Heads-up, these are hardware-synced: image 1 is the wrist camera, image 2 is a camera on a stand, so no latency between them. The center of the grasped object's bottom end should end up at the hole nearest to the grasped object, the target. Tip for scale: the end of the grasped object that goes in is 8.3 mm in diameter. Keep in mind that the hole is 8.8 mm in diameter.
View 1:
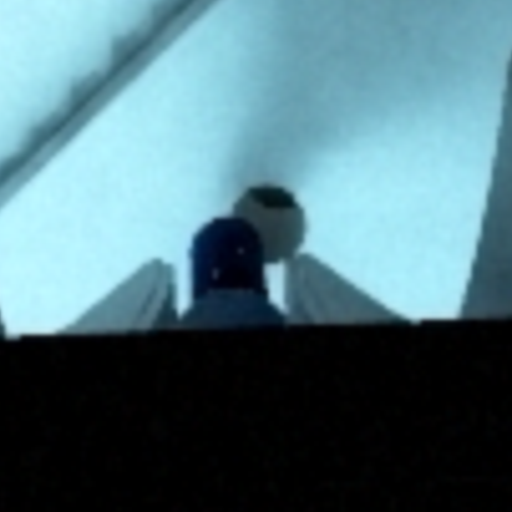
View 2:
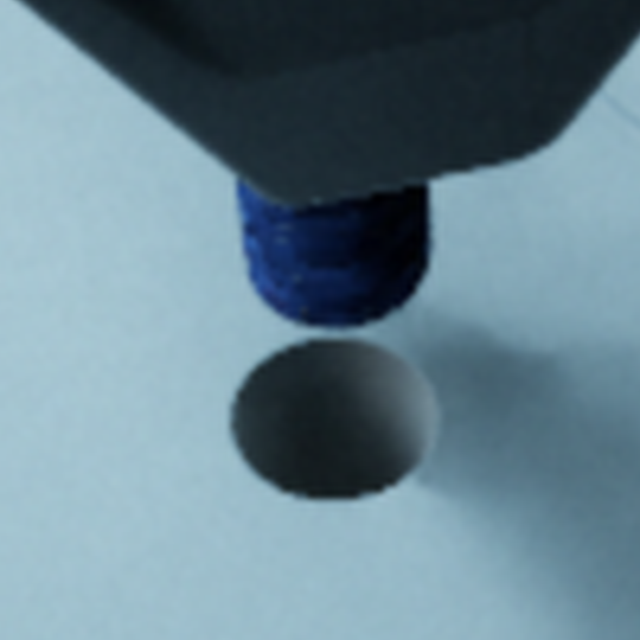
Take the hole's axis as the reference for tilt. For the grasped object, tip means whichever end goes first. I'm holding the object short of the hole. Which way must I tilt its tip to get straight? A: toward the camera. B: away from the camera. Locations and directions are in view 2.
A

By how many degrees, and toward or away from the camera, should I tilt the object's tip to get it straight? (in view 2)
7.5 degrees, toward the camera.

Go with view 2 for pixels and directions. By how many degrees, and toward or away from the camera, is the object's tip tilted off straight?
7.5 degrees, away from the camera.

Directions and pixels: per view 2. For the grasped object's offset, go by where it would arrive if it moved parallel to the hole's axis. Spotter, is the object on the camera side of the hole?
No

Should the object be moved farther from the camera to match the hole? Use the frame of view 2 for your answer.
No

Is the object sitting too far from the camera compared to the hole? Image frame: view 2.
Yes
